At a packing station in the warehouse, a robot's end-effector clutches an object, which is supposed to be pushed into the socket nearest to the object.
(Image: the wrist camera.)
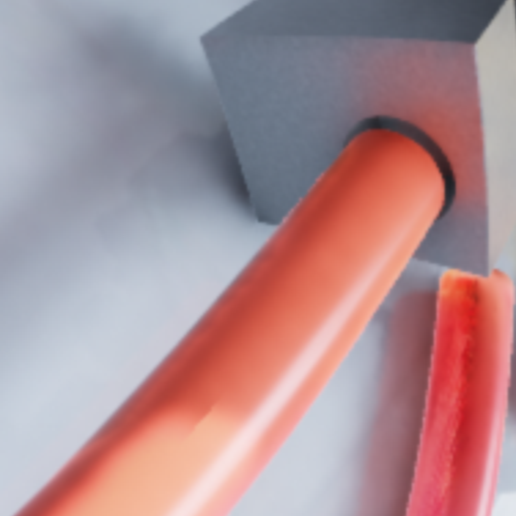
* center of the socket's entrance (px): [397, 172]
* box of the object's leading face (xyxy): [346, 127, 445, 222]
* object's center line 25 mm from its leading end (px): [362, 219]
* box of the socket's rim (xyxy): [342, 115, 455, 224]
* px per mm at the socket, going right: 3.0
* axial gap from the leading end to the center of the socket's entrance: 1 mm
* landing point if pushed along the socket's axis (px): [395, 176]

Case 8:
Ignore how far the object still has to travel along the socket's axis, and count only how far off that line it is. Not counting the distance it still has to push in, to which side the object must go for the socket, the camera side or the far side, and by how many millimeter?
To the camera side, 2 mm.

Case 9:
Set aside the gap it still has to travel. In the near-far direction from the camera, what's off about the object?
It's too far from the camera.
